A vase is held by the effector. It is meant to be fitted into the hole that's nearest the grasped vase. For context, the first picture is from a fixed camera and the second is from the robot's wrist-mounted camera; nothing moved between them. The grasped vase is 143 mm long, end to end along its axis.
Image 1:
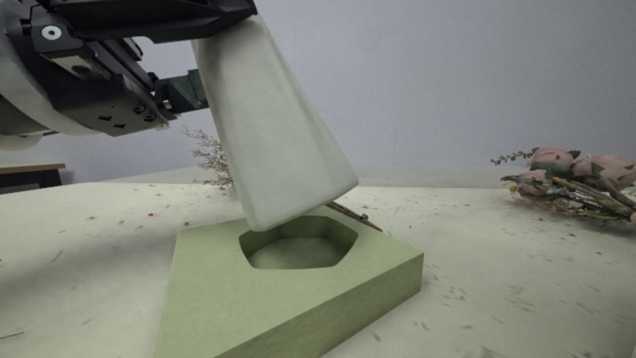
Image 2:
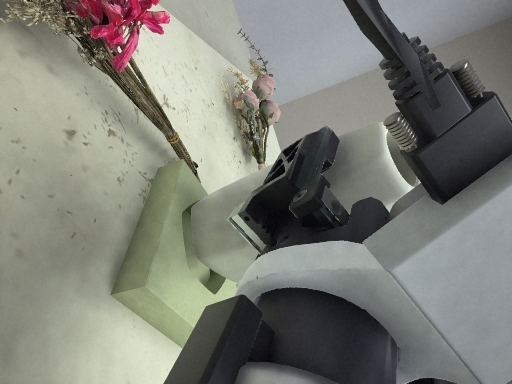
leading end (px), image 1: (306, 207)

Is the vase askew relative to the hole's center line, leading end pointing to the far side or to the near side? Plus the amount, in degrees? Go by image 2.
26° to the far side
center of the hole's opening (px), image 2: (207, 244)
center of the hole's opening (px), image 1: (299, 235)
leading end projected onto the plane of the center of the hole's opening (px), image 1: (306, 233)
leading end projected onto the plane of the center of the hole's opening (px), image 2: (208, 239)
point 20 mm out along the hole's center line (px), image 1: (298, 205)
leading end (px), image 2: (228, 234)
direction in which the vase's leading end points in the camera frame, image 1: [0.40, 0.91, -0.03]
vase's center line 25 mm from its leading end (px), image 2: (249, 225)

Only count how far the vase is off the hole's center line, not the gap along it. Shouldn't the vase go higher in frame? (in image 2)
No

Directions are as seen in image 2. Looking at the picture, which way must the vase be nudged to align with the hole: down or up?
Down
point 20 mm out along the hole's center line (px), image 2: (230, 238)
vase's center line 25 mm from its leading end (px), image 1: (290, 172)

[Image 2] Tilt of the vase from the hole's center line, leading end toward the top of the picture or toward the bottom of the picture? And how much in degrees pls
5° down

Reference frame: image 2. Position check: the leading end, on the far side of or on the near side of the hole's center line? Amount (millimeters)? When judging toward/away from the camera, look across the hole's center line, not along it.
3.8 mm to the far side

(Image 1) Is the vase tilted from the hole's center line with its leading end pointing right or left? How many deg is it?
22° right

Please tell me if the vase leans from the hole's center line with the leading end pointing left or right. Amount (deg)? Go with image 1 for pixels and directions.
22° right
